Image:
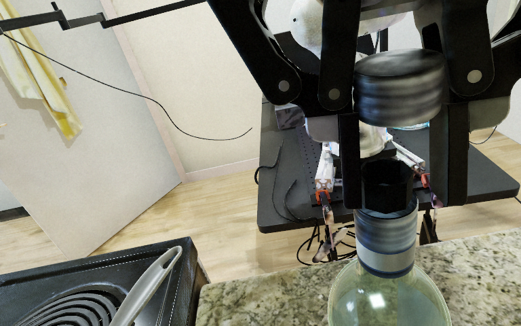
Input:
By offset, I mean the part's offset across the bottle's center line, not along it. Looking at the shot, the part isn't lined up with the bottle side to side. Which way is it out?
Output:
Right

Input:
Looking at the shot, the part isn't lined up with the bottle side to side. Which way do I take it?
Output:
Left

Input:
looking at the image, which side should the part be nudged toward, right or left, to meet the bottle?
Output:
left

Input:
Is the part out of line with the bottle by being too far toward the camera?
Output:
Yes

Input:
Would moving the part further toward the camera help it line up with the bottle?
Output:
No
